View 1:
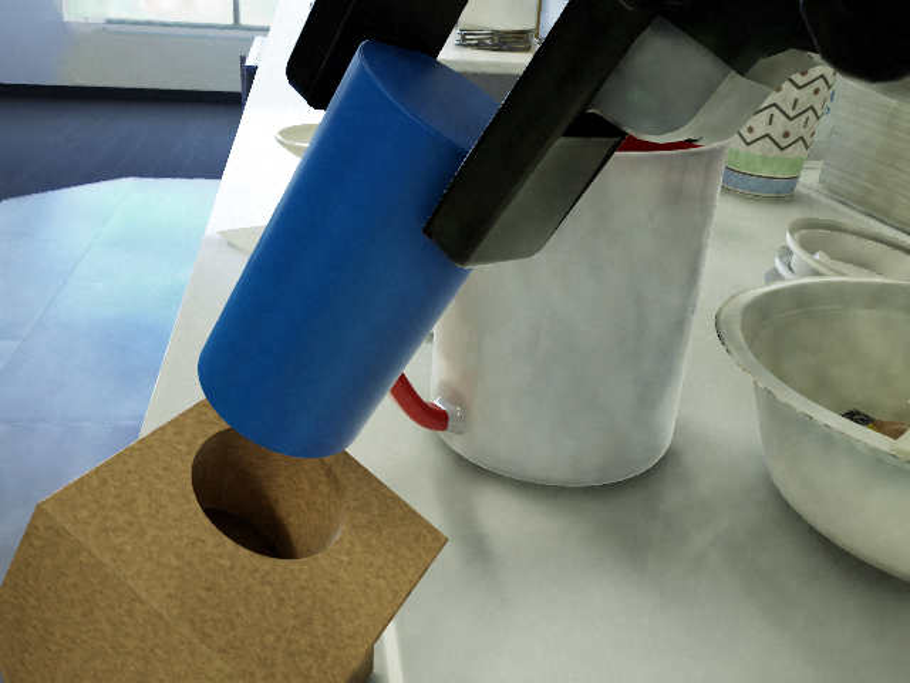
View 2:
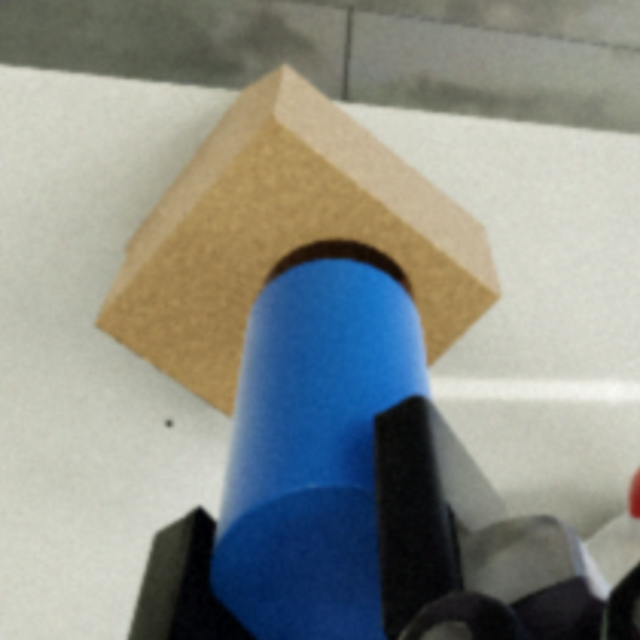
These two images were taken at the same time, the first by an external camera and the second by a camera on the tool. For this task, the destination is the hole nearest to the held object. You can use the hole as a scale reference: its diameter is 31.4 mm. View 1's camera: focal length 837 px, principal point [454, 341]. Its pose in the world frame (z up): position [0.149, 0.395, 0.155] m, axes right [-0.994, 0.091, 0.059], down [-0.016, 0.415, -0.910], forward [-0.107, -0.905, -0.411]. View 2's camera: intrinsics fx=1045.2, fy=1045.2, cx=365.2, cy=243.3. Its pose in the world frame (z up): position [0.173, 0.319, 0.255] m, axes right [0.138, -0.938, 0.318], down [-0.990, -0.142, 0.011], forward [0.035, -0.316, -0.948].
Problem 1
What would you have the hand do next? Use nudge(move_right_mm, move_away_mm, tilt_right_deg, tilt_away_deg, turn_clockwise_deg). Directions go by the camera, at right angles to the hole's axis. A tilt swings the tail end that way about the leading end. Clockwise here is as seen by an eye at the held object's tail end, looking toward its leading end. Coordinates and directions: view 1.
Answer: nudge(8.0, 4.0, 0, -1, 0)
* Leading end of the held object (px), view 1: [282, 391]
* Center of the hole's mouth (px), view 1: [272, 488]
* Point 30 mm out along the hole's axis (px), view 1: [341, 385]
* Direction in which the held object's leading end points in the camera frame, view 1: [-0.52, 0.70, 0.49]
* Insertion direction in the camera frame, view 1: [-0.51, 0.69, 0.51]
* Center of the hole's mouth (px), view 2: [336, 312]
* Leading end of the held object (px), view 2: [333, 337]
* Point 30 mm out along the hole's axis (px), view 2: [333, 398]
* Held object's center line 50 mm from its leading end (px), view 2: [332, 539]
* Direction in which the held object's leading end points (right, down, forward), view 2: [-0.02, -0.43, 0.90]
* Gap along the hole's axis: 25 mm
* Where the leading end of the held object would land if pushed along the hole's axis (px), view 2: [336, 271]
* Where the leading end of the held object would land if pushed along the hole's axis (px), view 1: [227, 480]
